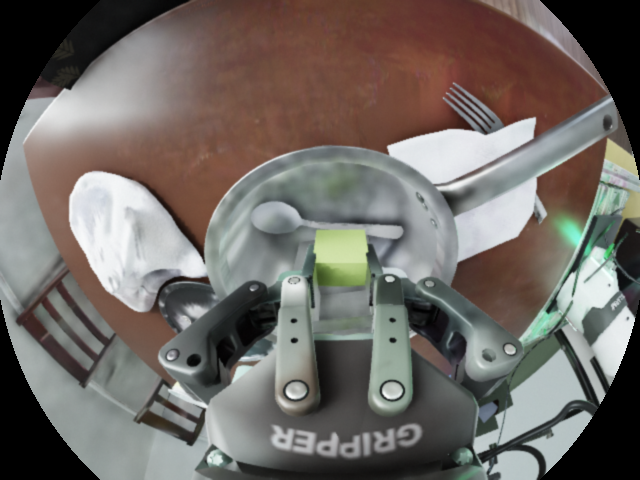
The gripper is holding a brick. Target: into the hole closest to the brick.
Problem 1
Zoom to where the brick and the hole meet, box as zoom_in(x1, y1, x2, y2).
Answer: zoom_in(280, 220, 410, 350)
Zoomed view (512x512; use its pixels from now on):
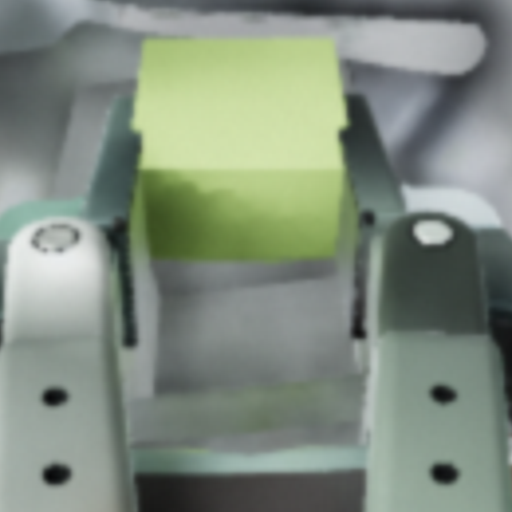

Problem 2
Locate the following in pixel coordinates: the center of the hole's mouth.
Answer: [242, 302]

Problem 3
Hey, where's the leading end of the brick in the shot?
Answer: [239, 205]

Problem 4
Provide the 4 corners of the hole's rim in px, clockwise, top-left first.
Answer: [143, 242], [338, 217], [362, 373], [128, 398]

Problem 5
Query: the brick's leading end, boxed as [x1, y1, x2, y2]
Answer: [153, 151, 325, 266]

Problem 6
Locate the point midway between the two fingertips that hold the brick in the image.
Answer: [241, 146]

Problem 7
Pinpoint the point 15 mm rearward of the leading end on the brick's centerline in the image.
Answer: [239, 139]

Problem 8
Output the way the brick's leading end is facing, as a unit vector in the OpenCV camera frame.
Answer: [0.05, 0.80, 0.60]

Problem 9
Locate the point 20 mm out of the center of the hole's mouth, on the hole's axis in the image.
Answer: [222, 209]

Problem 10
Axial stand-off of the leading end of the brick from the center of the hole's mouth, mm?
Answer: 4.6 mm

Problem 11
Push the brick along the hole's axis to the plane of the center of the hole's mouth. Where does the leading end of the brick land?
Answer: [243, 225]

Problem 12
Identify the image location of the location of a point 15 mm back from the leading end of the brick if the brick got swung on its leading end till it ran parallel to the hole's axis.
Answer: [225, 135]

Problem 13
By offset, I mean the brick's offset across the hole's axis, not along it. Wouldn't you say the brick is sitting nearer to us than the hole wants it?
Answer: No

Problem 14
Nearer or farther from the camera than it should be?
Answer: farther

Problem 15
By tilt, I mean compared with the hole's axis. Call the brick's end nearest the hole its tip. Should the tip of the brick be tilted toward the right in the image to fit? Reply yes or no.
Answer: yes

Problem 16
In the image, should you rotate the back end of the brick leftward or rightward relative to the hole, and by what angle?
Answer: Leftward, 8°

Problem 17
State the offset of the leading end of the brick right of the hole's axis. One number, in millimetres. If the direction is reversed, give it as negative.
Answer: 2.7

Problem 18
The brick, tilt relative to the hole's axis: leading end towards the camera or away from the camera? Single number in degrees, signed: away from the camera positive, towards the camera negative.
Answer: 6

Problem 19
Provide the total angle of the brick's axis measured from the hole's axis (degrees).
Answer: 10
